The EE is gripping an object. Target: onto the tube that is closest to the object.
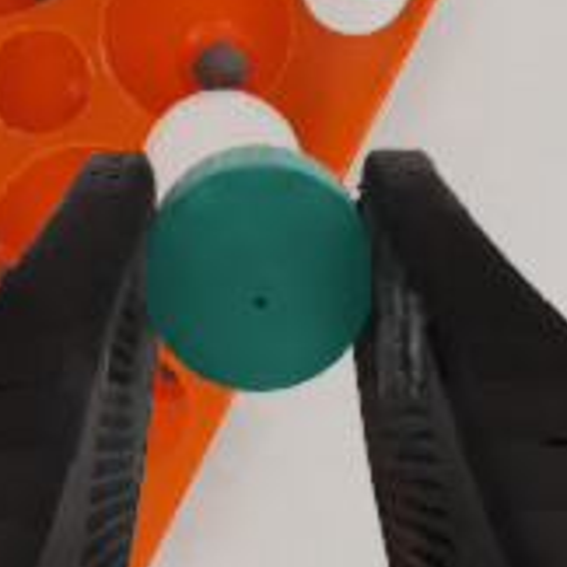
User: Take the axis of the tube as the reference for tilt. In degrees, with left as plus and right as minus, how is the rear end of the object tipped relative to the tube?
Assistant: -4°
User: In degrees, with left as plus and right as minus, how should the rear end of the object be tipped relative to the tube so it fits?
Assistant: +4°
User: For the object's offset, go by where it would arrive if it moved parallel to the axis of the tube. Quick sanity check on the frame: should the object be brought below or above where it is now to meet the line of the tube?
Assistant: Above
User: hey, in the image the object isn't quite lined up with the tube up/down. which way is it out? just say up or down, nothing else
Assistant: down
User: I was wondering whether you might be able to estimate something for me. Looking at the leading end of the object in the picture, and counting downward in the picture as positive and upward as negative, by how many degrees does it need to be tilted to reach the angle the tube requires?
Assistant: +11°
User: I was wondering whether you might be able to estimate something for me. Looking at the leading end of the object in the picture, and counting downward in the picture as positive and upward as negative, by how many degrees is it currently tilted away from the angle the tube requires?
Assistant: -11°
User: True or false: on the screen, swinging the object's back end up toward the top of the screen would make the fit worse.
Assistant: False
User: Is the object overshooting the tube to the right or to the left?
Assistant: right
